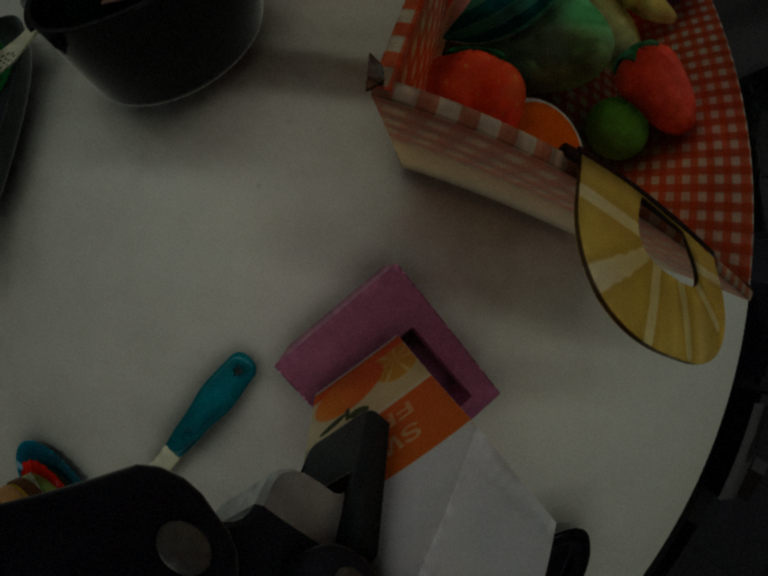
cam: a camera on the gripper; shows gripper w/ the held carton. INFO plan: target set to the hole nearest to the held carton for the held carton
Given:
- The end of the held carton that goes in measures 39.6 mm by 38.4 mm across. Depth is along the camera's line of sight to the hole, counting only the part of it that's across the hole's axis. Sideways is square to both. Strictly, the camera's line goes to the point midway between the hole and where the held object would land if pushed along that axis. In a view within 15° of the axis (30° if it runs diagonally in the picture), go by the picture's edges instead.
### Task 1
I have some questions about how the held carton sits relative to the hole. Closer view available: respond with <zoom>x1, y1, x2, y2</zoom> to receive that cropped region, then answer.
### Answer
<zoom>270, 216, 630, 576</zoom>
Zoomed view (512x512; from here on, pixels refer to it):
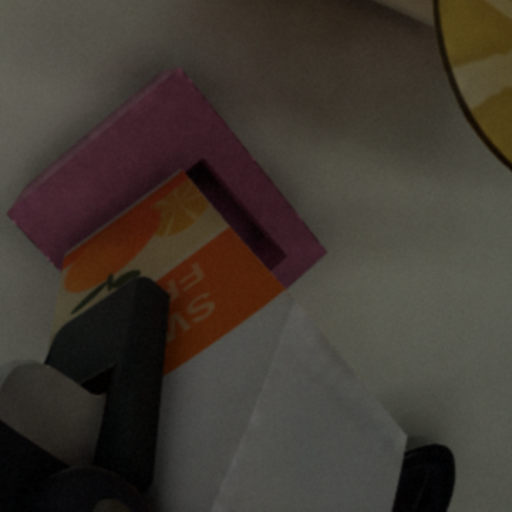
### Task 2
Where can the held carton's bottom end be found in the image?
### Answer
(165, 261)
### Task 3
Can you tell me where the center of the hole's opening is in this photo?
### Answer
(190, 256)
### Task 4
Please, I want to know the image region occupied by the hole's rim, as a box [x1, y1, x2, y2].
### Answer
[85, 155, 287, 345]
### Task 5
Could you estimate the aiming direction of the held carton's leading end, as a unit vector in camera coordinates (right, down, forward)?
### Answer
[-0.14, -0.07, 0.99]
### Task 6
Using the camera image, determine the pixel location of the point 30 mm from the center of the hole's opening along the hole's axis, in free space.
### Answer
(216, 303)
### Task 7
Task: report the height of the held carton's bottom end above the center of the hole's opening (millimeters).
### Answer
1 mm
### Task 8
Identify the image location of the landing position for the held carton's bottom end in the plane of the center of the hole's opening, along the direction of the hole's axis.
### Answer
(164, 259)
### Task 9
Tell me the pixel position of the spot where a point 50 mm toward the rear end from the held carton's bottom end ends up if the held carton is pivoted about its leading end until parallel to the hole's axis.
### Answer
(202, 358)
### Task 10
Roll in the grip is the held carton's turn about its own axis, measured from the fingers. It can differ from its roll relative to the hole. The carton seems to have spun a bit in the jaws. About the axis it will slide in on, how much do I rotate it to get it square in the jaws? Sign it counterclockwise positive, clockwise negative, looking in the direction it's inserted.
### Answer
6°
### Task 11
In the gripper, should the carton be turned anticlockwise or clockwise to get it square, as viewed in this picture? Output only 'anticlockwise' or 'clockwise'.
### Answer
anticlockwise
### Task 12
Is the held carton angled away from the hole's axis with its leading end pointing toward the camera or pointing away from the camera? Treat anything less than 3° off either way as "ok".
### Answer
ok
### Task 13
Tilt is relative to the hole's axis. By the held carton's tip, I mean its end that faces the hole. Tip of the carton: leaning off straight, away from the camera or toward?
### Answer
Toward
